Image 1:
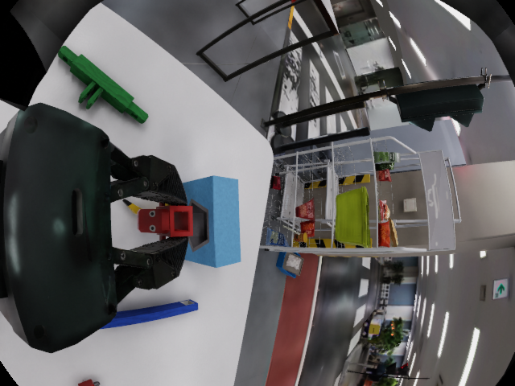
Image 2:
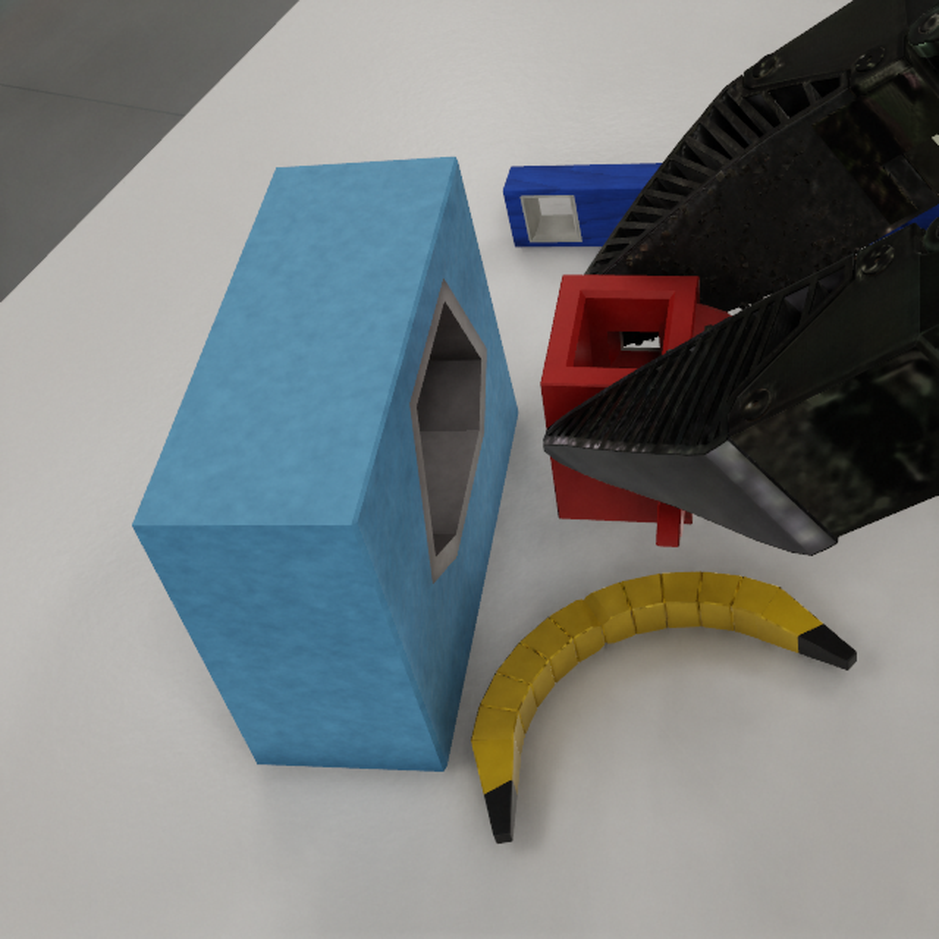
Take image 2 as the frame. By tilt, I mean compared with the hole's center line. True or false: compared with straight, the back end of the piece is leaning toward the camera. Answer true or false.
false
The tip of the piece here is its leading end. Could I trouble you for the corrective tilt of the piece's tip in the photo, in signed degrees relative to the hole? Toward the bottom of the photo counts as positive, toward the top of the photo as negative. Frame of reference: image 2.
+3°
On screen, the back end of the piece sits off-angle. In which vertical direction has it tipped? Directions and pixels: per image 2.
Down
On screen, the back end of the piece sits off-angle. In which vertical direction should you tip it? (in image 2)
Up
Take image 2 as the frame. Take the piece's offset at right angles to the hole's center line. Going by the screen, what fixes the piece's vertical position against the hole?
Bring it lower
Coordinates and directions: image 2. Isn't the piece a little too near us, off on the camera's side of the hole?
Yes
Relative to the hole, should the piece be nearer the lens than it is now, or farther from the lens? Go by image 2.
Farther
